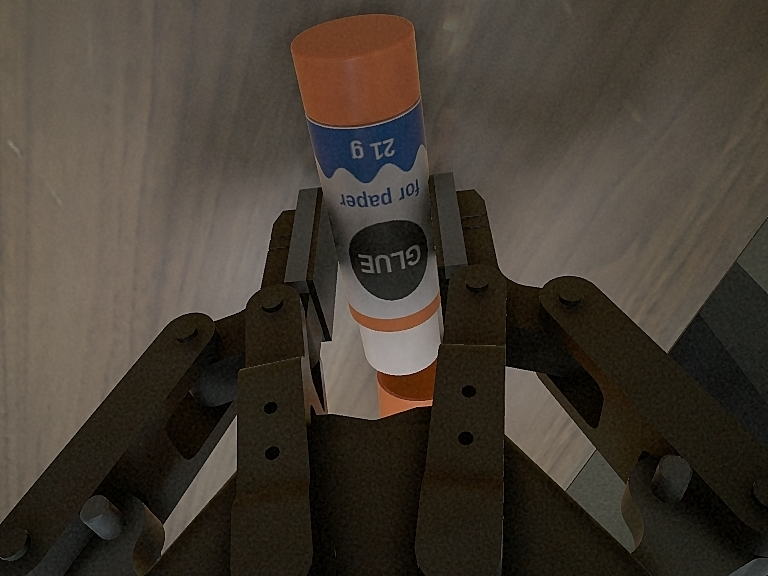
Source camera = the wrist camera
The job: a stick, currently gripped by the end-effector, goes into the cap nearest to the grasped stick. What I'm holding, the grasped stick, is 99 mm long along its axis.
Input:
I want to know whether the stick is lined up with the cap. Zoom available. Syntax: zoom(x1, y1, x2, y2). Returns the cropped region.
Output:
zoom(200, 110, 600, 510)
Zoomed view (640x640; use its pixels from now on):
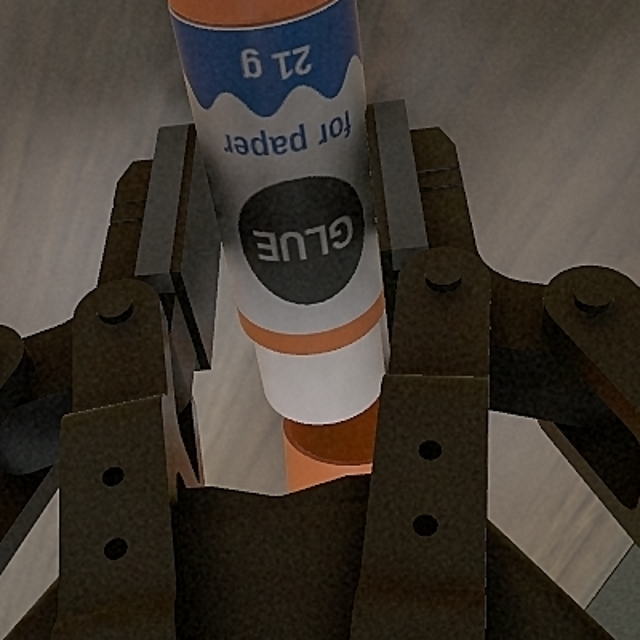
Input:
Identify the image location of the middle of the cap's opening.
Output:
x=348, y=421
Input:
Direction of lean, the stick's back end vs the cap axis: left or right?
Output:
left
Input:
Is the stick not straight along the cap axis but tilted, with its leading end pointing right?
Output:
yes
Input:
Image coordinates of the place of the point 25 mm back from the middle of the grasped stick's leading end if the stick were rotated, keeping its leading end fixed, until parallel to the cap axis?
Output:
x=320, y=272
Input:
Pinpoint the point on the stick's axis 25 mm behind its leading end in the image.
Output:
x=308, y=284
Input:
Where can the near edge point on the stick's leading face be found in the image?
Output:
x=325, y=424
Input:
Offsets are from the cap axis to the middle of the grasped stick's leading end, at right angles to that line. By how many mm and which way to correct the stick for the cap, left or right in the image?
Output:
4.8 mm right
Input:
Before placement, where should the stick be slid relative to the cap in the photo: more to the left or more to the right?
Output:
It should be slid more to the right.
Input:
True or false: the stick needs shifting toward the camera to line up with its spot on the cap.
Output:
False
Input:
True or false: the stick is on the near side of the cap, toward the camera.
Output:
True
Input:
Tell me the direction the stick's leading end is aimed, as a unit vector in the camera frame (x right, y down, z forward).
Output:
[0.13, 0.76, 0.63]
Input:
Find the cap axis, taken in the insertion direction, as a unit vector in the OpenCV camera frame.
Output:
[0.04, 0.86, 0.51]
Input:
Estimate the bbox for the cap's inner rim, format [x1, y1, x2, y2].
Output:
[290, 386, 407, 460]
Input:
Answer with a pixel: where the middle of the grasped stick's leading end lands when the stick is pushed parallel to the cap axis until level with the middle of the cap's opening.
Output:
x=326, y=430
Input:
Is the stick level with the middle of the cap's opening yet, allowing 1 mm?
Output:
no
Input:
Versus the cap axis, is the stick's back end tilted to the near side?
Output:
yes
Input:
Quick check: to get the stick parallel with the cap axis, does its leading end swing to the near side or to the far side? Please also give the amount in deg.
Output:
8.8° to the near side
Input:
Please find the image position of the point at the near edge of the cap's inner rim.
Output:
x=350, y=461
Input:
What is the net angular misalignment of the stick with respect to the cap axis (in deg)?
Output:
10.1
